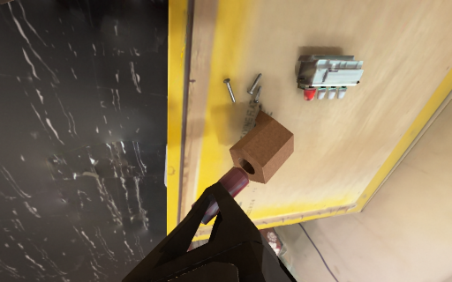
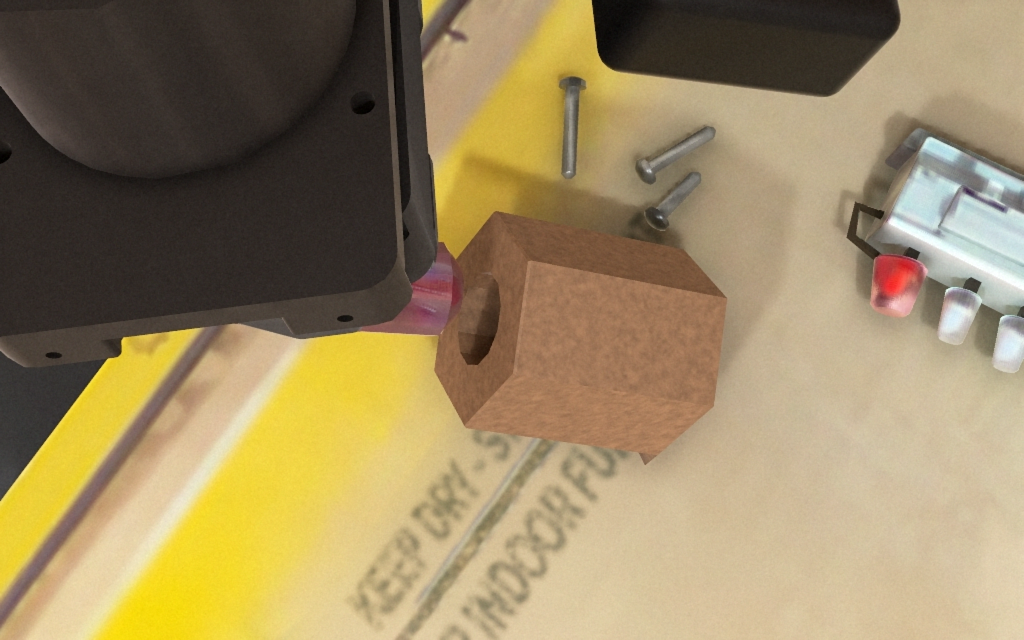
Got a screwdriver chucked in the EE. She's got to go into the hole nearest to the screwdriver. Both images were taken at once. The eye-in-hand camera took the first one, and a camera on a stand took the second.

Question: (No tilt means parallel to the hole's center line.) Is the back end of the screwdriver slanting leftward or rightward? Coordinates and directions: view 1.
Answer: It slants leftward.
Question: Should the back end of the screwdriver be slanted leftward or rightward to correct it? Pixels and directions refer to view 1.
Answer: It should be slanted rightward.
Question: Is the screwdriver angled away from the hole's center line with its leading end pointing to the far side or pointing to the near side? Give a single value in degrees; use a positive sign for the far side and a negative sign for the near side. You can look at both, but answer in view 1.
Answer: -8
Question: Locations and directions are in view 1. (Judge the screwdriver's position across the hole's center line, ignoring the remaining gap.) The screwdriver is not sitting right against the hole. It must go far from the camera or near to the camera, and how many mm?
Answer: Far from the camera, by 7.3 mm.
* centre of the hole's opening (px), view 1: (246, 166)
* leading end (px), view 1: (243, 172)
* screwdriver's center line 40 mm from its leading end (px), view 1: (210, 203)
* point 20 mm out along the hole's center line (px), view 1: (232, 179)
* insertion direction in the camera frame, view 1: [0.70, -0.58, 0.41]
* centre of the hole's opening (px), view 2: (478, 318)
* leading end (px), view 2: (455, 290)
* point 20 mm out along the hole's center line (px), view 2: (397, 304)
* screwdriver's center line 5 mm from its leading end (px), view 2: (433, 289)
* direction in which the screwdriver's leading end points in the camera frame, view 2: [0.94, 0.06, 0.34]
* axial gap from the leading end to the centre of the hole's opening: 9.4 mm
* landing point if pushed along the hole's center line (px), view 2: (493, 297)
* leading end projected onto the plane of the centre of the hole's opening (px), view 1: (250, 165)
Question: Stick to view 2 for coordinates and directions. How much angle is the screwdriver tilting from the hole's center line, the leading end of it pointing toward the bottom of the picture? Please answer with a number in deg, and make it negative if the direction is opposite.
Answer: -6
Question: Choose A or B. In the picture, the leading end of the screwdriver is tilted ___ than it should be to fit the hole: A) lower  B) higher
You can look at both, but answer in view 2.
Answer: B
